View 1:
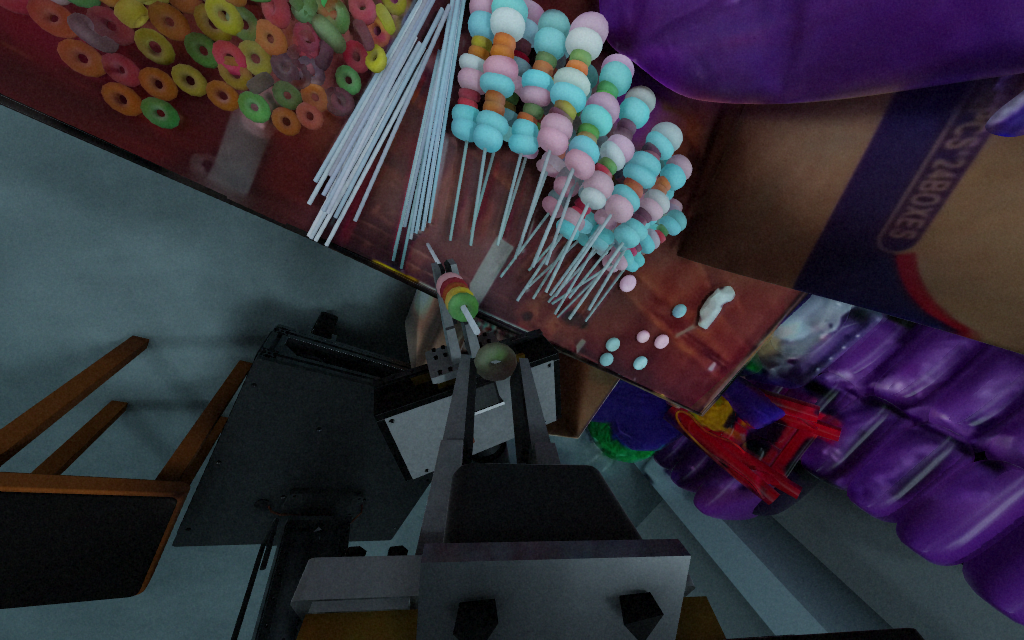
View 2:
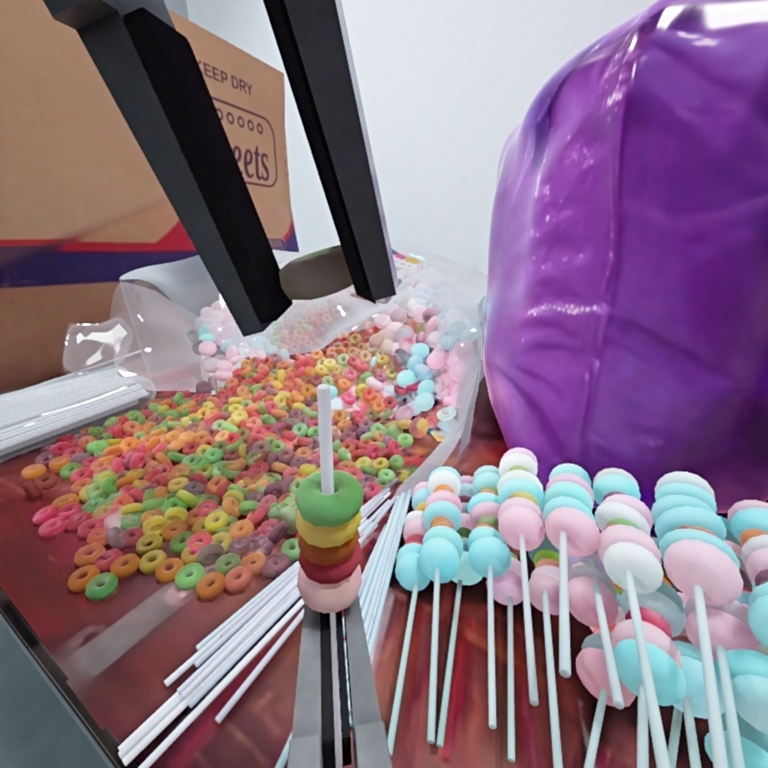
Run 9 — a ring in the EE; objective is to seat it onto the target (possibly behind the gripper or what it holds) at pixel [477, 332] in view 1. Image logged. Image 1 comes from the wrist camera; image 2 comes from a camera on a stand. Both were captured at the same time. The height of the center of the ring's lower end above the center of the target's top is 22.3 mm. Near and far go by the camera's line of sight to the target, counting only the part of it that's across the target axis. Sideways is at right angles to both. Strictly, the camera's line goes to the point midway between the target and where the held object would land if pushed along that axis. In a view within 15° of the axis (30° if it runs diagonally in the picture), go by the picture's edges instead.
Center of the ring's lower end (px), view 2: (328, 290)

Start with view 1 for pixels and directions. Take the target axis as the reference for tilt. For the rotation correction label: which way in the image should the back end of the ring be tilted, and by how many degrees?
Right, 17°

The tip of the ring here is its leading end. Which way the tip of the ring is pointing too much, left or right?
It points too much to the right.
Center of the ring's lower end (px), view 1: (495, 356)
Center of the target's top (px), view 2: (323, 386)
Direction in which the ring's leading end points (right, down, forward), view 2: [0.28, 0.86, 0.44]

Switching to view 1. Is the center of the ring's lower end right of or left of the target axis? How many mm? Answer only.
2.1 mm right

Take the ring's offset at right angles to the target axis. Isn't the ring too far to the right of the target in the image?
Yes
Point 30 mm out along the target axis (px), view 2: (316, 251)
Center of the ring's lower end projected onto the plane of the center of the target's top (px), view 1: (481, 331)
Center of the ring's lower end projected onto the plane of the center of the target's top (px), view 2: (332, 386)
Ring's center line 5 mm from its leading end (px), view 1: (495, 363)
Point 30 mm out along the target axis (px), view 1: (496, 367)
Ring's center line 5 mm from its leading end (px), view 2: (320, 266)
